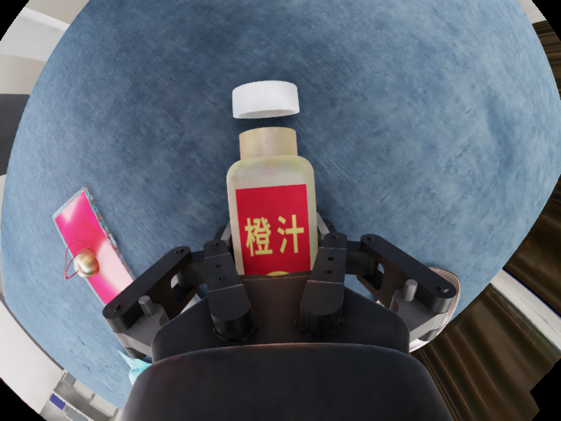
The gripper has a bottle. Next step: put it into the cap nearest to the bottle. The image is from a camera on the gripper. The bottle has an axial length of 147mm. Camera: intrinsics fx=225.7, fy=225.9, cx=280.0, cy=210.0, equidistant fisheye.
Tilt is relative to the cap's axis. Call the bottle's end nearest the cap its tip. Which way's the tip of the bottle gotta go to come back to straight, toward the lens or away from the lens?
Toward
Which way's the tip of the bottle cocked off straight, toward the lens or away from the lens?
Away
